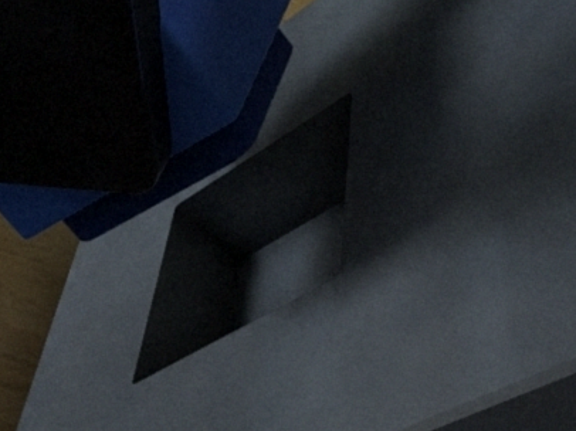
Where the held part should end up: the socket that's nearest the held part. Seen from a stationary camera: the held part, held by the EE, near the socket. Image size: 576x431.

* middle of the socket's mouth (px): [244, 235]
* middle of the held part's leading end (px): [189, 142]
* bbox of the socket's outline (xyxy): [131, 90, 352, 386]
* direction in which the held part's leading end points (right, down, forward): [0.63, 0.74, 0.23]
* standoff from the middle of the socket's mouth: 1.5 cm
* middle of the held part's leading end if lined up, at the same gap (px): [161, 164]
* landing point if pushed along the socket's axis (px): [273, 215]
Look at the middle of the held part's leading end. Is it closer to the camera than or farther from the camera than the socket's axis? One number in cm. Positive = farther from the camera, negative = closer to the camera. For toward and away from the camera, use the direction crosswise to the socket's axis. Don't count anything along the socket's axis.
-0.3
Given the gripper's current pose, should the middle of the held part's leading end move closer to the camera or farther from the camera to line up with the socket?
farther
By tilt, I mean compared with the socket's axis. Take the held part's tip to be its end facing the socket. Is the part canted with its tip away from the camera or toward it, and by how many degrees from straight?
Tip toward the camera, 5°
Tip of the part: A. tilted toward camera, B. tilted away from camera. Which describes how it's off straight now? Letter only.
A
